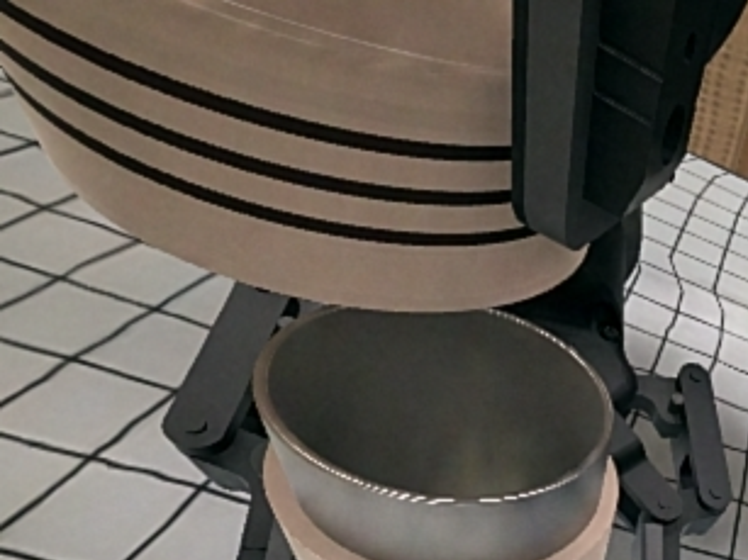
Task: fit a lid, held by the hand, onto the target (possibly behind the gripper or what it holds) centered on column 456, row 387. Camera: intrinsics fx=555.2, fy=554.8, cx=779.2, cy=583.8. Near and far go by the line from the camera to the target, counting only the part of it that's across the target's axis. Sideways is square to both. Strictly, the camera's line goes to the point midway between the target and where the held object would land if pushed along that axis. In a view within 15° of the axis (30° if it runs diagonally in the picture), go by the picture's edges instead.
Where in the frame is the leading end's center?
(365,172)

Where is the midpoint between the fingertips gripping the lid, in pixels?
(318,64)

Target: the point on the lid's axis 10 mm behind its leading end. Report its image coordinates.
(348,91)

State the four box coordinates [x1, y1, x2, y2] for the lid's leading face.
[44, 52, 589, 312]

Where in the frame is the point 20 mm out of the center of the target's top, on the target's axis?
(447,279)

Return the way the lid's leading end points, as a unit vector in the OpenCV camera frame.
[-0.36, 0.52, 0.78]

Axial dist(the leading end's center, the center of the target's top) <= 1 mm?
no

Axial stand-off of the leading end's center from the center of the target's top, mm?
26 mm

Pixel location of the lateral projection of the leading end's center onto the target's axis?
(443,240)

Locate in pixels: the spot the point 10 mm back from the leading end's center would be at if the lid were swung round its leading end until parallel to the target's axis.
(350,90)

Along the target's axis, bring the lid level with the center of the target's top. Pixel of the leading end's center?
(392,329)

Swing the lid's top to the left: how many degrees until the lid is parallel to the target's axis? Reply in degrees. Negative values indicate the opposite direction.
-1

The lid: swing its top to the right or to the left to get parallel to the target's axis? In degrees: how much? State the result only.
1° right

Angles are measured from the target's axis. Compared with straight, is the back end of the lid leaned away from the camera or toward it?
Toward the camera

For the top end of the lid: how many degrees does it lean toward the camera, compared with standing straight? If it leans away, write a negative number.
+2°

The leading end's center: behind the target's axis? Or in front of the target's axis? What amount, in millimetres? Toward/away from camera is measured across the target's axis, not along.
15 mm behind

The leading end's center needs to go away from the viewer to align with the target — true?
no
